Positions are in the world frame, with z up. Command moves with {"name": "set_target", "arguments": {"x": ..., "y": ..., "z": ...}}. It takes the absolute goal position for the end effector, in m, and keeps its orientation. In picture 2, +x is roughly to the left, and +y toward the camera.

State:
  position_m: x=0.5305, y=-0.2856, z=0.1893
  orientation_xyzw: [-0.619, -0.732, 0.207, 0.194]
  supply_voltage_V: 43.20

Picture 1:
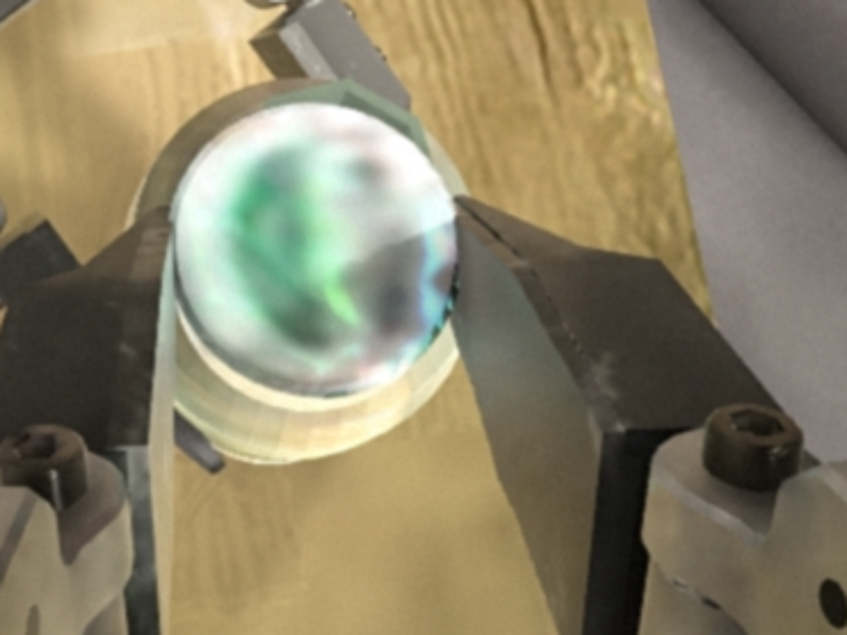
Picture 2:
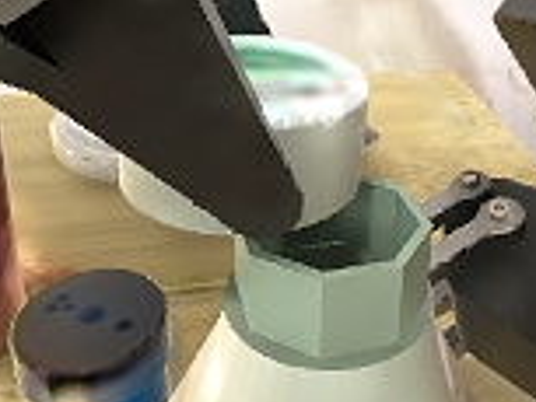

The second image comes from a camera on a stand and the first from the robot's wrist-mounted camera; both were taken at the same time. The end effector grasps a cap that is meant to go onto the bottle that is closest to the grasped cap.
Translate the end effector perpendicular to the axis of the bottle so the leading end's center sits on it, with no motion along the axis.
{"name": "set_target", "arguments": {"x": 0.5185, "y": -0.2833, "z": 0.1893}}
